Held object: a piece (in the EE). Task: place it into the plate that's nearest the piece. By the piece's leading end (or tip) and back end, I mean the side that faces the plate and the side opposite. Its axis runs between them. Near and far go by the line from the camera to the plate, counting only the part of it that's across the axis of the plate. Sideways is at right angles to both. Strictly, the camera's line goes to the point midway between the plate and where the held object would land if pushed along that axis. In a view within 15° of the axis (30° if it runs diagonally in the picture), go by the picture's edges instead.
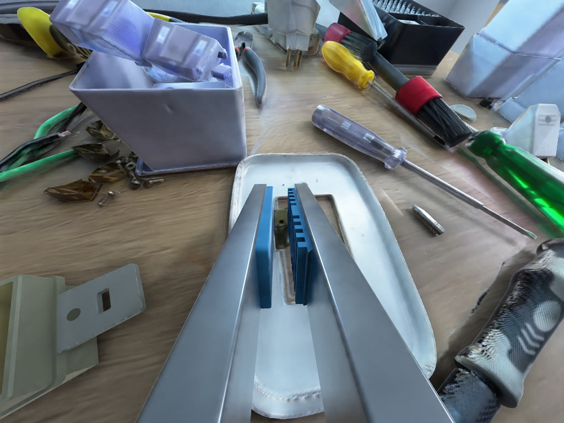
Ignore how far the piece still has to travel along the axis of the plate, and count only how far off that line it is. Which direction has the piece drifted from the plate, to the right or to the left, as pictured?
It has drifted to the left.

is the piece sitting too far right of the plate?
no
